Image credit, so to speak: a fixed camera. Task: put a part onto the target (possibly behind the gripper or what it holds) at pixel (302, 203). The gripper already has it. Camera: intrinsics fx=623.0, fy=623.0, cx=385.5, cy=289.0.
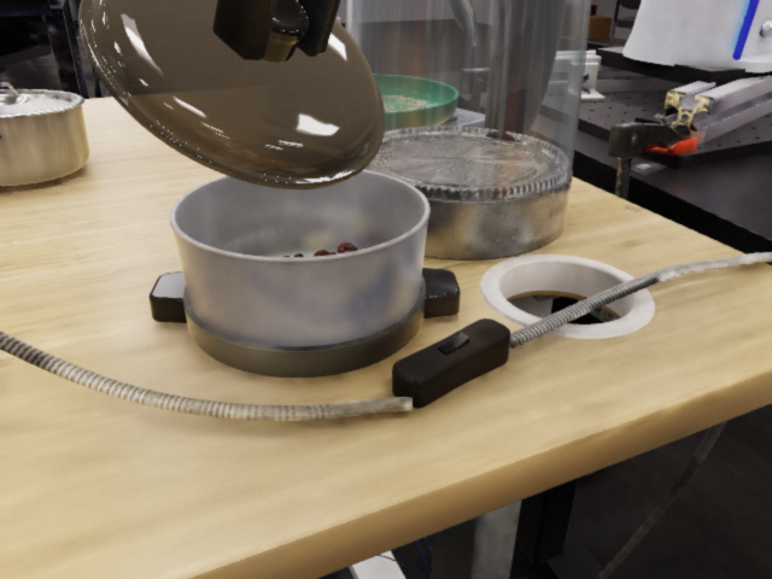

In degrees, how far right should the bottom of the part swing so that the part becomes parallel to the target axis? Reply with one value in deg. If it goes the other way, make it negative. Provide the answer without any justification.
25
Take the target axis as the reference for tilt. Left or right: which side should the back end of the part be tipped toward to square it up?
Left
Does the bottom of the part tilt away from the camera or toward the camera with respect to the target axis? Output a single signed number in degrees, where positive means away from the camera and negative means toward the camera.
31
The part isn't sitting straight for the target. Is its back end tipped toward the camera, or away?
Toward
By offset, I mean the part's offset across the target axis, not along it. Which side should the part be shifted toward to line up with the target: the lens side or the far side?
the far side
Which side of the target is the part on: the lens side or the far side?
the lens side
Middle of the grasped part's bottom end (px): (248, 65)
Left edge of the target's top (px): (168, 210)
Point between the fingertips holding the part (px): (270, 44)
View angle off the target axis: 69 degrees
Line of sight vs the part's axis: 53 degrees
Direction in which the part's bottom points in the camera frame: [-0.50, 0.49, 0.72]
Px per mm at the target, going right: 2.1
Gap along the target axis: 6.8 cm
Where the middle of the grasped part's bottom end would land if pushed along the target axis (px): (263, 225)
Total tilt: 39 degrees
